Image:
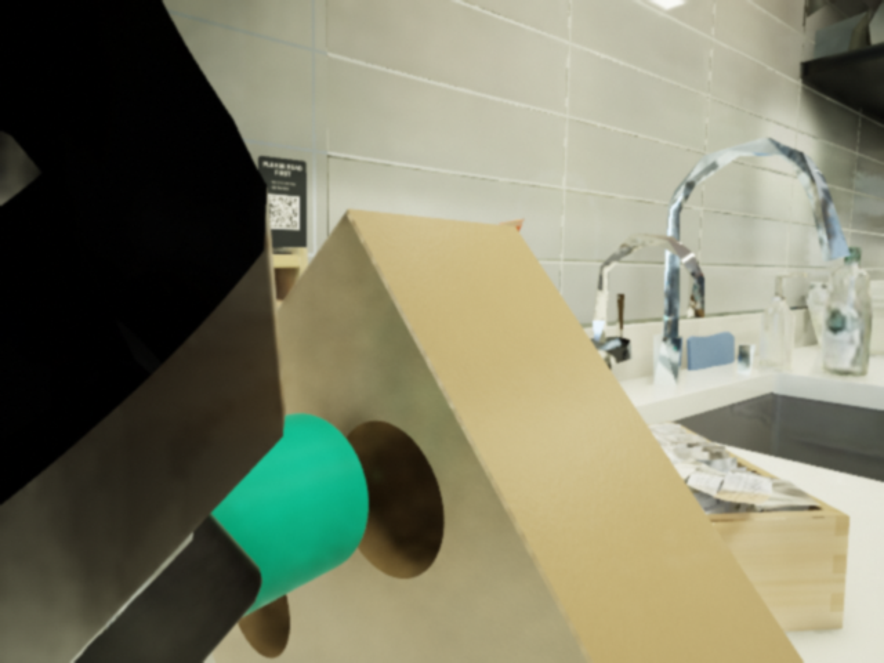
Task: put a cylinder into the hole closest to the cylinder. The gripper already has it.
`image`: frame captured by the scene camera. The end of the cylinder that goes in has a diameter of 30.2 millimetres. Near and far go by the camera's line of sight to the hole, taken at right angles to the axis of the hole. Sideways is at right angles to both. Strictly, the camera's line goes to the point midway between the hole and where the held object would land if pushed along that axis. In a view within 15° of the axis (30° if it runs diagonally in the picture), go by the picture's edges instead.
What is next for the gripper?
Swing the cylinder's rear end 11° away from the viewer, pivoting on its leading end. Shift the cylinder 6.4 mm toward the bottom of the picture and 4.3 mm toward the viewer. Then push it straight in.
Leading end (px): (307, 490)
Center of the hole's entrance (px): (385, 498)
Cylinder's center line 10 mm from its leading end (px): (266, 505)
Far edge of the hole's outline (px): (341, 513)
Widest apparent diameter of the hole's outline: 162 px
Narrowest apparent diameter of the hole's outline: 101 px
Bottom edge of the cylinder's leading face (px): (332, 570)
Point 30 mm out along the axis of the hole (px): (247, 551)
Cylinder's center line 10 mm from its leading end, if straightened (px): (260, 506)
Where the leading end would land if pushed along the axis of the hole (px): (363, 472)
